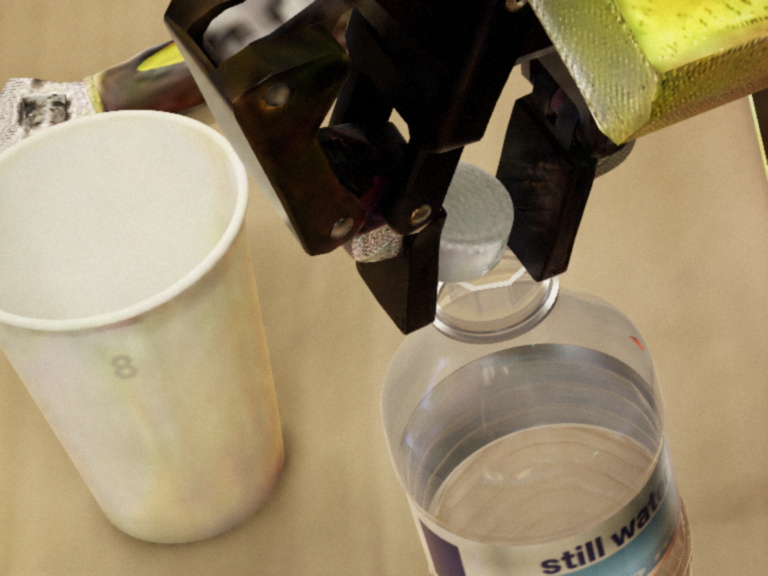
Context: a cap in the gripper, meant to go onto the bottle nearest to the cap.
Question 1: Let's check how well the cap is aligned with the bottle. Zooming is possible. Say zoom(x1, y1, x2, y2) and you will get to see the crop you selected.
zoom(320, 120, 580, 380)
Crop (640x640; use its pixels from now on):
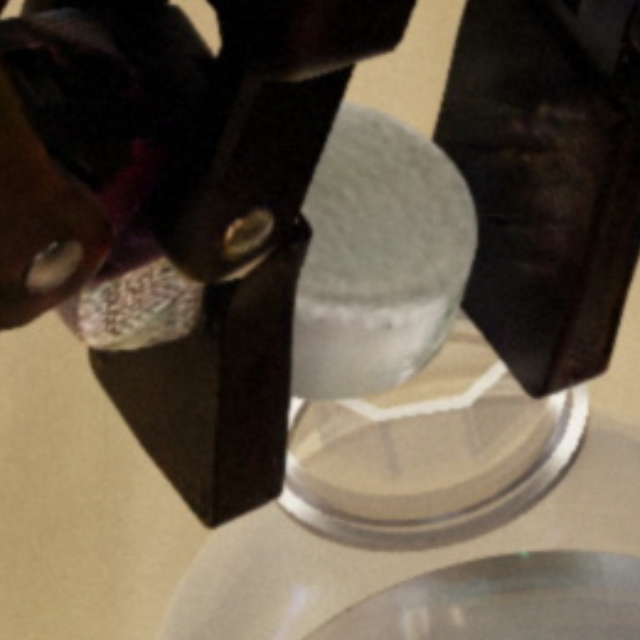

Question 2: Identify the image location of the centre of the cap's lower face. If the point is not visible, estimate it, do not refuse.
[307, 283]

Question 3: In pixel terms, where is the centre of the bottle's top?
[415, 334]

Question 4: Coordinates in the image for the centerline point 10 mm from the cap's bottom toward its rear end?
[320, 208]

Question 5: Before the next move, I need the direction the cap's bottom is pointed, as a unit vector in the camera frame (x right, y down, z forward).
[-0.09, 0.62, 0.78]

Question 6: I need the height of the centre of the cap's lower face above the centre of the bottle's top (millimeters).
11.9 mm

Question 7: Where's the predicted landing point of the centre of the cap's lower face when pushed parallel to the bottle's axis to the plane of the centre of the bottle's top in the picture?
[333, 380]

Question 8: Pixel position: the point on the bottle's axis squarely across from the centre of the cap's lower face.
[390, 236]

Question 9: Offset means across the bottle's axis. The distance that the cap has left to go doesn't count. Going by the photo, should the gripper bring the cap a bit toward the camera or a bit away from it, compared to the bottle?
A bit away from the camera, 3.1 mm.

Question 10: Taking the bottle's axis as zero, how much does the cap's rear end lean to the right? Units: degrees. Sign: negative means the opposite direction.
16

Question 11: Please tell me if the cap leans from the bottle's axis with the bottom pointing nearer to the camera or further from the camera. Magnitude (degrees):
further, 9°

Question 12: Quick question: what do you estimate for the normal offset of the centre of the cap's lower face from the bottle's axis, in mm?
8.5 mm
